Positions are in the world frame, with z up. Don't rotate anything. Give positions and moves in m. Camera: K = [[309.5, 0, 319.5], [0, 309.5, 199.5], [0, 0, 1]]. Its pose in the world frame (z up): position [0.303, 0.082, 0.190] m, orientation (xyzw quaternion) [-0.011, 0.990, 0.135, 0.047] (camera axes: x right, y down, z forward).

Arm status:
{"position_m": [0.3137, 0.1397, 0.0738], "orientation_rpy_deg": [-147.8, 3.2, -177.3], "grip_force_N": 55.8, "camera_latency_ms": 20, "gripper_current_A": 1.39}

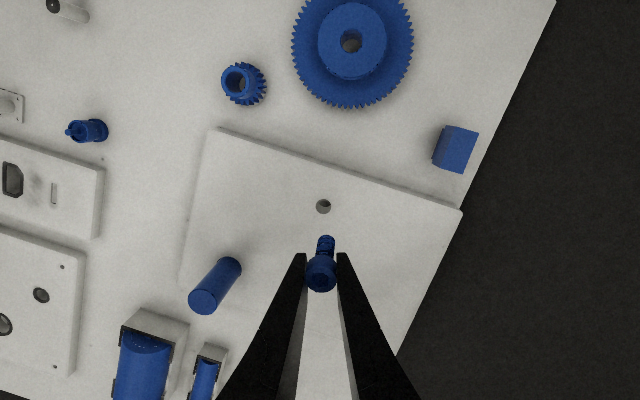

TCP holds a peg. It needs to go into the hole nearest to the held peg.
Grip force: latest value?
55.8 N
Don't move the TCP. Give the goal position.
[0.3137, 0.1397, 0.0738]
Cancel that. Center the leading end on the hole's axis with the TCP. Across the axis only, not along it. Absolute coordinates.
[0.3183, 0.1336, 0.0738]
